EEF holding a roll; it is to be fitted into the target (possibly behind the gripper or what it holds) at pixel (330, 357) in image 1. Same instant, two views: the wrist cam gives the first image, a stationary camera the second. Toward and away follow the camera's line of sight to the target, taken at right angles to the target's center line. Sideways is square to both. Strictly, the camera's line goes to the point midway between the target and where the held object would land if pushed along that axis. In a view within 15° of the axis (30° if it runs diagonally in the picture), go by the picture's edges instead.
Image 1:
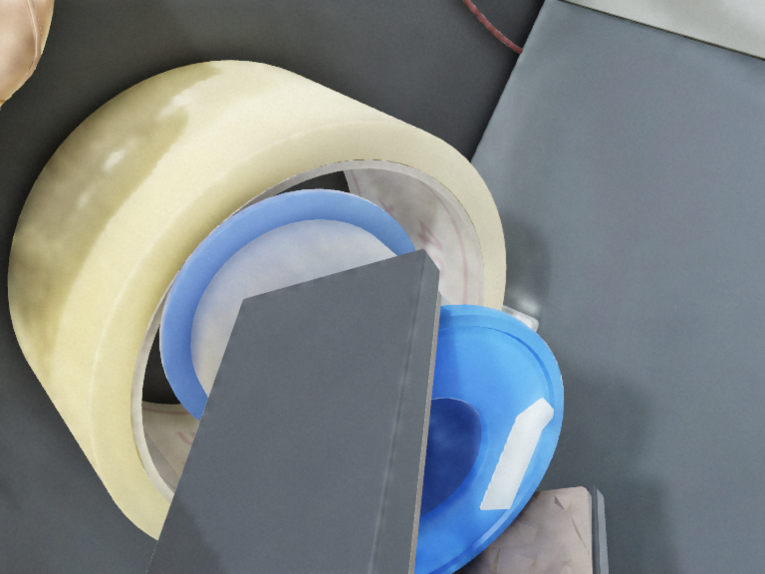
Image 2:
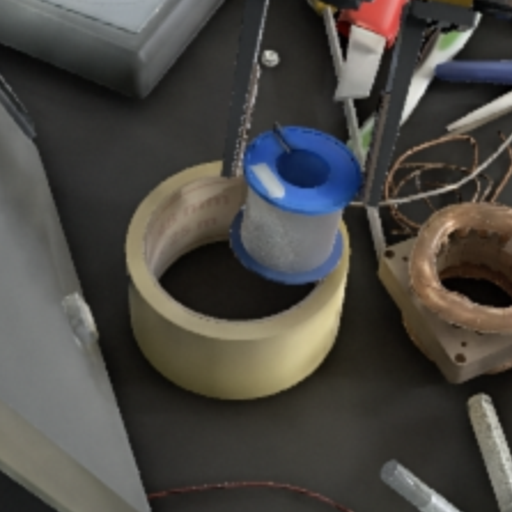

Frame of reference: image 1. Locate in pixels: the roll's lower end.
(297, 318)
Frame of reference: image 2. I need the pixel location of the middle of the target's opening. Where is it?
(238, 244)
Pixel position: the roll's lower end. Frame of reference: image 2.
(286, 240)
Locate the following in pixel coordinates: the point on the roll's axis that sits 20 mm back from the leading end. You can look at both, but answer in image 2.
(293, 208)
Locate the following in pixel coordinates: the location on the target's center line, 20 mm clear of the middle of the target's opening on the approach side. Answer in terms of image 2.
(240, 216)
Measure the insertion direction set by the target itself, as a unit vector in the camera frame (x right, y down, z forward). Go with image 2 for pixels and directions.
[-0.10, 0.65, 0.76]
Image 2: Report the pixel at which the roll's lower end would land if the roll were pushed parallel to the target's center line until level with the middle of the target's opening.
(285, 251)
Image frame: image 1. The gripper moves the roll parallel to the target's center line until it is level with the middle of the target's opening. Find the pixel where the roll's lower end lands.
(276, 300)
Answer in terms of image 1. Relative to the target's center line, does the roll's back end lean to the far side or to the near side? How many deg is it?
Near side, 5°
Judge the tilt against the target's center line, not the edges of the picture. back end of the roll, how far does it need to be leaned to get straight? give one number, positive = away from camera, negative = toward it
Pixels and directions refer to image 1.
+5°
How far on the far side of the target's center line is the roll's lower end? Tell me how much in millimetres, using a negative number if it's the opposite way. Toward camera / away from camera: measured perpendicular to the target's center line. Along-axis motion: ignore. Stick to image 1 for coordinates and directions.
-20.4
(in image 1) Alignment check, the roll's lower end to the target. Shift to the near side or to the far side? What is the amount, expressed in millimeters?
Far side, 20.4 mm
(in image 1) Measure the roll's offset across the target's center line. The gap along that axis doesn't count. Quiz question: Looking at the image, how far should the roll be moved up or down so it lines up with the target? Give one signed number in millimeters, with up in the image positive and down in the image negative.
-1.5 mm
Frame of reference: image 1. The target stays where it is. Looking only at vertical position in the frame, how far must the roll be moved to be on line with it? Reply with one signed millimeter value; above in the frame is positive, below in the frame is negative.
-1.5 mm
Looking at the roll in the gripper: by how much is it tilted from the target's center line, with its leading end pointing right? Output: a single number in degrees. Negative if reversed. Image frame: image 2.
-5
